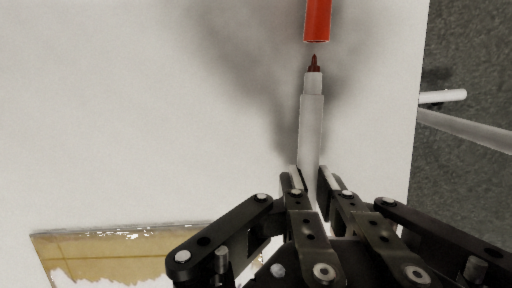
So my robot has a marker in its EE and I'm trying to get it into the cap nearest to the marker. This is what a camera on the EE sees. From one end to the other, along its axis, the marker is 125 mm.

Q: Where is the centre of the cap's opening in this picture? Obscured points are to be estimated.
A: (316, 41)
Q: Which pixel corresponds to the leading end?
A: (314, 53)
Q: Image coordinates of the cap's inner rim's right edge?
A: (325, 41)
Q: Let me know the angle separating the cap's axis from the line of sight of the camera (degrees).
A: 85
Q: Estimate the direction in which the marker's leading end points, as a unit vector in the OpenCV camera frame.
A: [0.02, -0.99, -0.17]
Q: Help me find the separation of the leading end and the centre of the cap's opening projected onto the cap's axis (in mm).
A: 7.0
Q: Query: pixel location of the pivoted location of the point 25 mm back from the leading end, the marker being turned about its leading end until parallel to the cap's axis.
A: (311, 93)
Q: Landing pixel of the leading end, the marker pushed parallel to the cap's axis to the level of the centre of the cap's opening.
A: (315, 41)
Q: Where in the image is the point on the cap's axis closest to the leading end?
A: (315, 53)
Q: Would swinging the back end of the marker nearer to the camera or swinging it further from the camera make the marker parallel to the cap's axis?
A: further
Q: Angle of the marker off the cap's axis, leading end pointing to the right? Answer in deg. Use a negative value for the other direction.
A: -1
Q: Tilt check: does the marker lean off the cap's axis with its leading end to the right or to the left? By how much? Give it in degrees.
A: 1° left
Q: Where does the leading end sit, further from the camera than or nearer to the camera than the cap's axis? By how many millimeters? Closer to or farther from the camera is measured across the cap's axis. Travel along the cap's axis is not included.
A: Hard to tell from this view: probably between 10.0 mm nearer and 16.0 mm further. A closer look or another angle would help.
